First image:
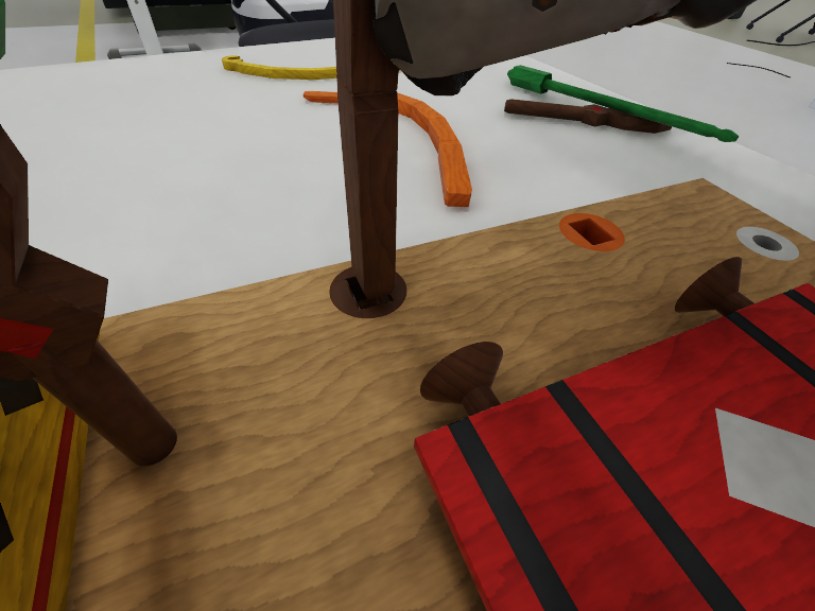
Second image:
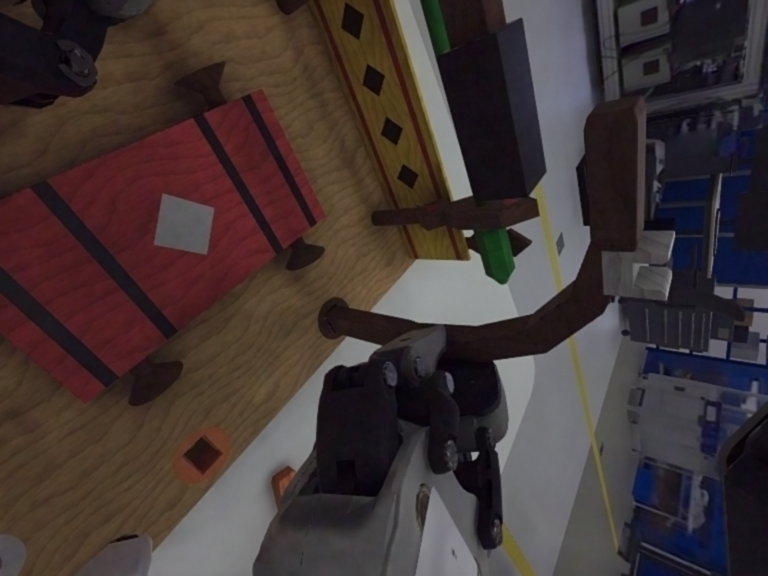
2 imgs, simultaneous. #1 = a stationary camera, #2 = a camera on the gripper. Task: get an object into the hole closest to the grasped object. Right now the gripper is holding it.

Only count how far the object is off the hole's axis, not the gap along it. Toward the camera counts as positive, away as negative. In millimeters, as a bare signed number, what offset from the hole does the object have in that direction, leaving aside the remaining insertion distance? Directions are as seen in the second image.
1.9

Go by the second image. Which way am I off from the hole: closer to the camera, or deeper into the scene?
Closer to the camera.
